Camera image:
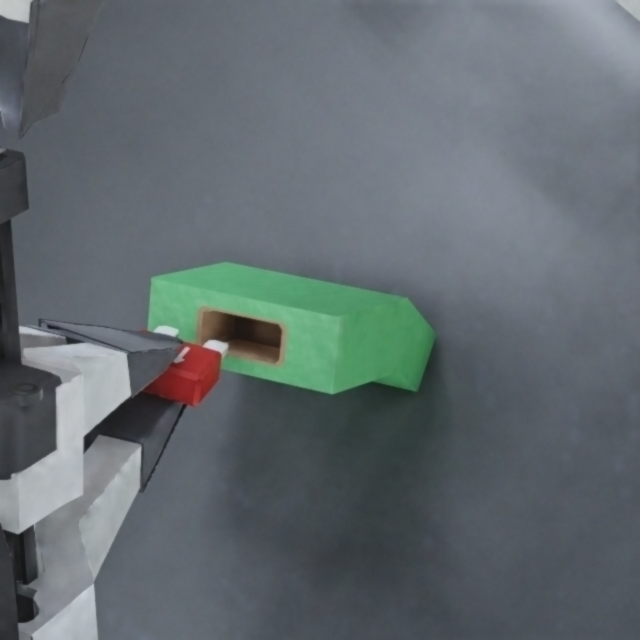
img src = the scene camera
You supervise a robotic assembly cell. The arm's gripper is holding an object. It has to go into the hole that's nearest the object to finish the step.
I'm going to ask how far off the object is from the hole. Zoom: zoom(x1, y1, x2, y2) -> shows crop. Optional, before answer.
zoom(10, 150, 310, 450)
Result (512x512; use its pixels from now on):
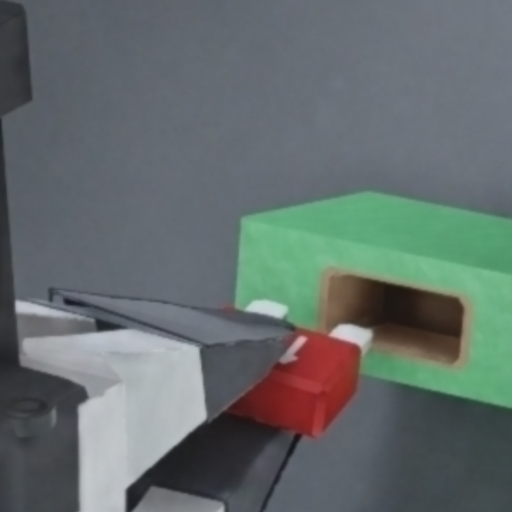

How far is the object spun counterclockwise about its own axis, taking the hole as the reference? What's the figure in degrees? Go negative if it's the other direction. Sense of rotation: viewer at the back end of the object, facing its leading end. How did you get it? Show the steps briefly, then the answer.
Across its leading end, its midline runs from (262, 300) to (374, 332)
Matched to the hole, that would run from (261, 308) to (375, 323)
So it's rolled about 9° clockwise
=> -9

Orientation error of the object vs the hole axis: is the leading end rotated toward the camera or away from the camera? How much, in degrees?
6° away

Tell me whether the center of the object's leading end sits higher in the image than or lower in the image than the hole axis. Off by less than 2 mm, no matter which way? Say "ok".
higher

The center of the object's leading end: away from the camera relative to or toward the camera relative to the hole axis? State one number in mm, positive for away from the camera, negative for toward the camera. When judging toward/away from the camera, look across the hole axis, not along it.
+8.0

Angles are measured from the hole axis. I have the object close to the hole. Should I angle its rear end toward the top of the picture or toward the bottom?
Top

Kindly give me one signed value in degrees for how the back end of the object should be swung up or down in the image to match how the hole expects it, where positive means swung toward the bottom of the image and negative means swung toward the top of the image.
-18°

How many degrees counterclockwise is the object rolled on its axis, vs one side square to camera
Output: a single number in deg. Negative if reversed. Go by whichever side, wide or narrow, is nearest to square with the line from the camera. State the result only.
+30
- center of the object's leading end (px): (318, 316)
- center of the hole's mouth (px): (393, 317)
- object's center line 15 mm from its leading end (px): (275, 364)
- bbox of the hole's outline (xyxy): [324, 270, 464, 366]
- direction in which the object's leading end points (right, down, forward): [0.31, -0.41, 0.86]
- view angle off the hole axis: 33°
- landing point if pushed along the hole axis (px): (340, 310)
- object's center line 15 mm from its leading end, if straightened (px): (254, 332)
